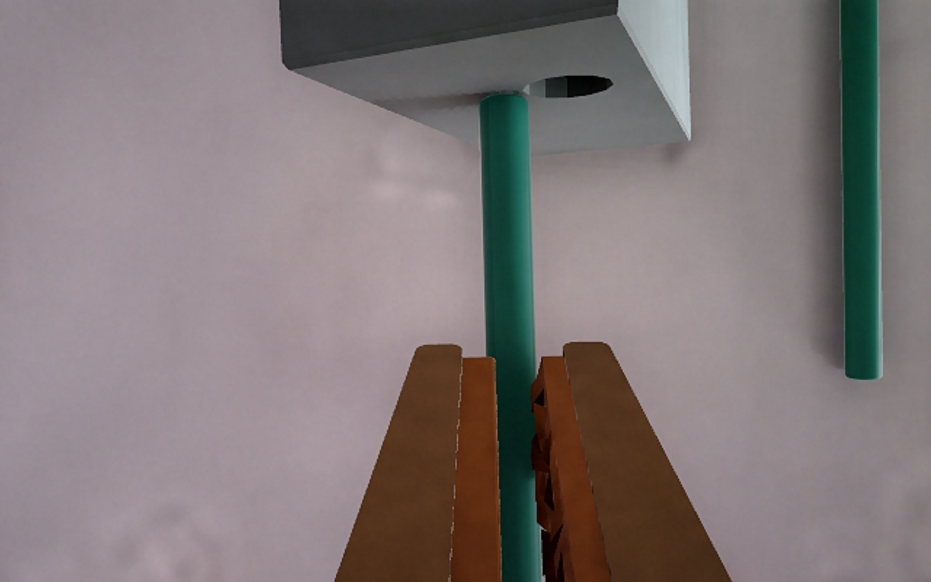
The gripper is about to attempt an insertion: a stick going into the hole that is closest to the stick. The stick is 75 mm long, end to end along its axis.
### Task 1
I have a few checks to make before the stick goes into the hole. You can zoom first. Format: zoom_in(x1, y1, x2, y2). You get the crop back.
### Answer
zoom_in(370, 10, 730, 370)
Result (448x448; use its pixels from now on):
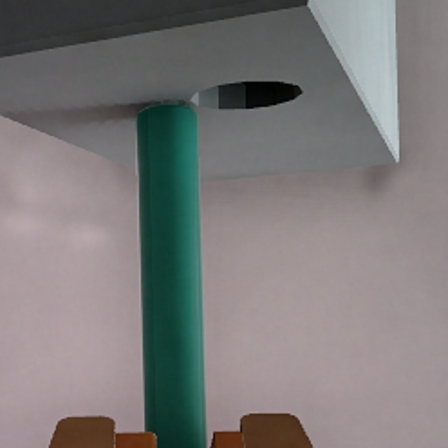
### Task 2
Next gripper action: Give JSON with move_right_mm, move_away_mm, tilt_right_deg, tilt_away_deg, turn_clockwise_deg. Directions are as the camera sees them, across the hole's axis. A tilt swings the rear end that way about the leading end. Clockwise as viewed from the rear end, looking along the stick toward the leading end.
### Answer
{"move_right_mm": 6.3, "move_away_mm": -1.9, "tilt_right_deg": 0, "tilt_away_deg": 4, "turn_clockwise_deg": 0}
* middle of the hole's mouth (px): (246, 96)
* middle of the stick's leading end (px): (166, 111)
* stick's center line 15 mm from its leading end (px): (171, 299)
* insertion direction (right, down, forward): [-0.04, -1.00, -0.03]
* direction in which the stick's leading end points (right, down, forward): [-0.03, -1.00, 0.03]
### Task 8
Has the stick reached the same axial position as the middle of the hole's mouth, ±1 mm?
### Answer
yes
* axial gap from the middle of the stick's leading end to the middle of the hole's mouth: 0.4 mm
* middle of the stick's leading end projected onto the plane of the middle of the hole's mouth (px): (166, 107)
